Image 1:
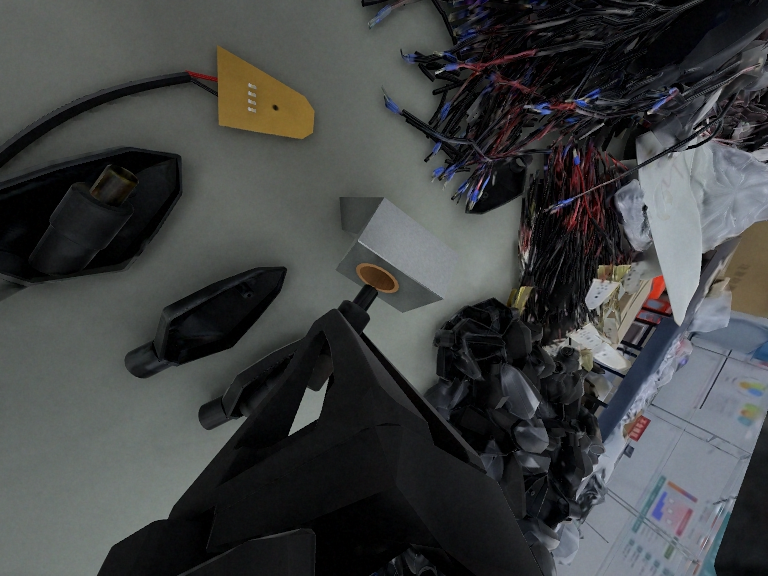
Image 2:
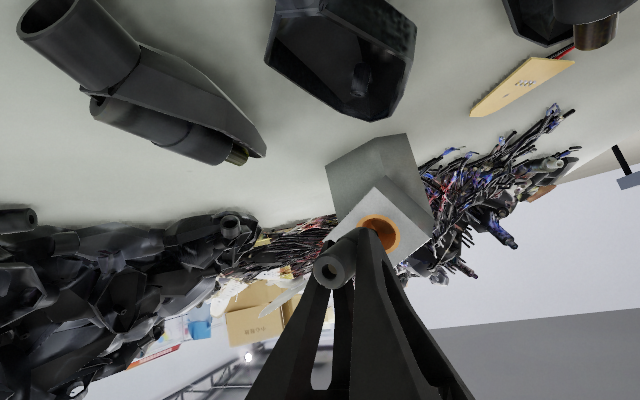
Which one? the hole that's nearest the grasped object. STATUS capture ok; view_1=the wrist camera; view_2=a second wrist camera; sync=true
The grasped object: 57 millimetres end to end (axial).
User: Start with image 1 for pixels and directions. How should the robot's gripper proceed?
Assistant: Swing the grasped object's tail end 7° right and 6° toward the camera, pivoting on its leading end. Shift the grasped object 3 mm toward the camera. Then guide it straight in.

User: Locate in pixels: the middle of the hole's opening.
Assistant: (377, 279)

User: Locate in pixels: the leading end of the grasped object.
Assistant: (371, 288)

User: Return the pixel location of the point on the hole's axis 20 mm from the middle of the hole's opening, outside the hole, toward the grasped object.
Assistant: (361, 309)

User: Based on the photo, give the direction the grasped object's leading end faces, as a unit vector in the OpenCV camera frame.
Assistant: [0.53, -0.78, 0.35]

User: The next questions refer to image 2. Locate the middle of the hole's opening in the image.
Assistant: (376, 235)

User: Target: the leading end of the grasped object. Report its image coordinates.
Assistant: (370, 236)

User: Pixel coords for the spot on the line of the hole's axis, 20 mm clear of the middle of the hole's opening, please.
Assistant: (367, 249)

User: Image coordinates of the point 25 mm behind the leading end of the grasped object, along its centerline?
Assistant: (356, 248)

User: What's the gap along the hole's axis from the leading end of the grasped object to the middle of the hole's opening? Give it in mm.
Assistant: 6 mm

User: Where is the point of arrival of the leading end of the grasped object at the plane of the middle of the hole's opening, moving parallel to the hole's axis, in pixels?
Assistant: (373, 232)

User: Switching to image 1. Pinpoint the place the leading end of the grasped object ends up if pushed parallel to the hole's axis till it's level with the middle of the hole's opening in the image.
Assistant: (375, 280)

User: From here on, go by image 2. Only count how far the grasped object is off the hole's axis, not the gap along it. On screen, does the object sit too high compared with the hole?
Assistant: Yes

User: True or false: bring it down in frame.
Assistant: True
